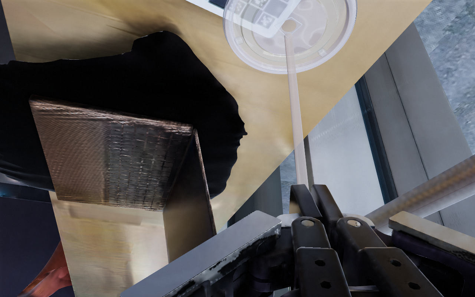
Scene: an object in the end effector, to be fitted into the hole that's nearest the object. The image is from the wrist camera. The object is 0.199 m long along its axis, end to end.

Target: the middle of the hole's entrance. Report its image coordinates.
(287, 27)
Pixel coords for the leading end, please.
(288, 36)
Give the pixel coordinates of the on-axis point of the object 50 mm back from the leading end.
(293, 85)
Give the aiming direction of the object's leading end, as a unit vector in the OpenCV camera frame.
[0.02, -0.84, 0.55]
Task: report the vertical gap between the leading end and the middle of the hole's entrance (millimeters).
13 mm
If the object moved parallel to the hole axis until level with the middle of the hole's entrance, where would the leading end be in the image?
(286, 24)
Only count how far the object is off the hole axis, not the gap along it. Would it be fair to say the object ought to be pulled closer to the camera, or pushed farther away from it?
pushed
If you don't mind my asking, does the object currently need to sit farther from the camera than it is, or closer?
farther
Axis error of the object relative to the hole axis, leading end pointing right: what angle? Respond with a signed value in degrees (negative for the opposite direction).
0.9
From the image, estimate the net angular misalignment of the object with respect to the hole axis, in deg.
0.9°
